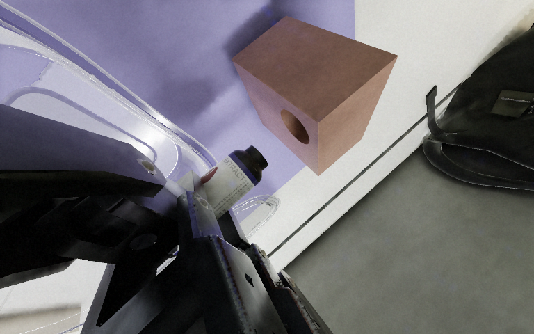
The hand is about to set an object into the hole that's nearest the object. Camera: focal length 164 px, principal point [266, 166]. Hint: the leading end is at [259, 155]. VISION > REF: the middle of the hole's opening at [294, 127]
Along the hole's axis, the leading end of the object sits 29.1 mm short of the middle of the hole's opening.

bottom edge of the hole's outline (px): [307, 144]
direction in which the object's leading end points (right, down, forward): [0.74, -0.65, 0.17]
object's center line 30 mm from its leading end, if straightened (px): [220, 188]
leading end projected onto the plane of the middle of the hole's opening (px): [296, 125]
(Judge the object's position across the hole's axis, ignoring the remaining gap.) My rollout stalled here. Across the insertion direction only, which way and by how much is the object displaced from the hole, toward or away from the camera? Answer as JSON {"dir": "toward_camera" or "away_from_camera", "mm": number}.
{"dir": "toward_camera", "mm": 5}
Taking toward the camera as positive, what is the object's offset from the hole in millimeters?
5 mm
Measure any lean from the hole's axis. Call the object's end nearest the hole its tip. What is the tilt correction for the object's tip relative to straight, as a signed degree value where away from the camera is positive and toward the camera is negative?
-7.2°
